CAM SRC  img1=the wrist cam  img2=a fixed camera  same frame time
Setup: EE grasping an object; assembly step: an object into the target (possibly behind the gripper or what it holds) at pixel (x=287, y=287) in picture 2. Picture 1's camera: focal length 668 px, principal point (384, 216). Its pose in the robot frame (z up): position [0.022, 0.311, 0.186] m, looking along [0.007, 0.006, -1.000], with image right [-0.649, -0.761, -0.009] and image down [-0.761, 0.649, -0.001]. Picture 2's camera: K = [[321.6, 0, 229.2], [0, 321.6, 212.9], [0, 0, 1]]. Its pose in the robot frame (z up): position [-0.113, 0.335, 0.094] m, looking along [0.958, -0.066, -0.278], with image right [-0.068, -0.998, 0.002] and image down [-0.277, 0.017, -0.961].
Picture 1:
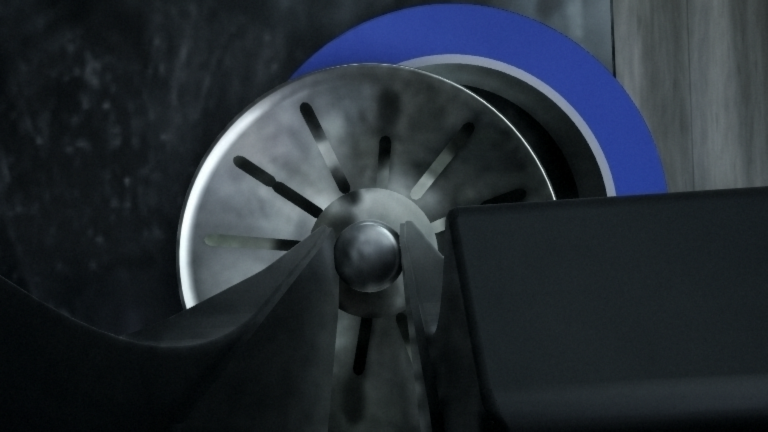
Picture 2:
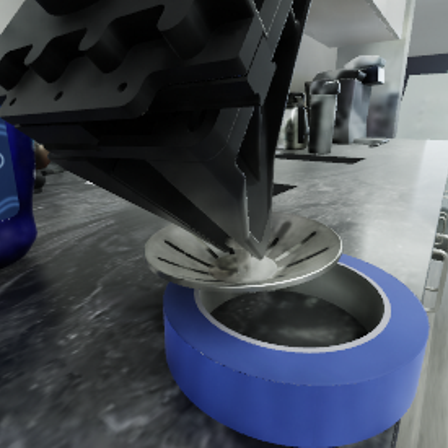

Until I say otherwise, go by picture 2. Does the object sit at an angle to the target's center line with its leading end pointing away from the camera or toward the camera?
away

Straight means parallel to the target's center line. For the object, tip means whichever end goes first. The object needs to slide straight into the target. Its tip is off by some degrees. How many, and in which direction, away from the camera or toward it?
1.7 degrees, away from the camera.

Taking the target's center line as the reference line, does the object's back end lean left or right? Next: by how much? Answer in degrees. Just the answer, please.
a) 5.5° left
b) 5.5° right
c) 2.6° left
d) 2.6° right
c

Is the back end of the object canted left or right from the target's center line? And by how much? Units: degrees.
left, 2.6°

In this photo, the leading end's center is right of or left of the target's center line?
left

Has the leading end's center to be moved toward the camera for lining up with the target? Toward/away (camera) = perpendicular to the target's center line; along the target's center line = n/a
yes

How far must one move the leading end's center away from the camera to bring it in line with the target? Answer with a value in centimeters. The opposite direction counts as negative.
-0.33
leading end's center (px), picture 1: (372, 251)
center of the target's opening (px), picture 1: (451, 221)
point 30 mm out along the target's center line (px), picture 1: (465, 223)
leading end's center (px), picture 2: (242, 271)
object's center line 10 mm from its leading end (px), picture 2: (242, 251)
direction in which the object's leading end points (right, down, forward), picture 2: [0.05, 0.95, 0.30]
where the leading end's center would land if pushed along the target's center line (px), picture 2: (242, 281)
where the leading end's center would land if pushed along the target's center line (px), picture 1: (372, 250)

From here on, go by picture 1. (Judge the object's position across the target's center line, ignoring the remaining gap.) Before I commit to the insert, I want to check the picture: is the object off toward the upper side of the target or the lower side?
It's off toward the lower side in the picture.

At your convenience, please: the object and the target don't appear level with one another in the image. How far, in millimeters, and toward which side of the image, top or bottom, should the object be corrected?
Toward the top, 7.0 mm

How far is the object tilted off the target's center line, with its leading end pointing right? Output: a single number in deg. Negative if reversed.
+1.4
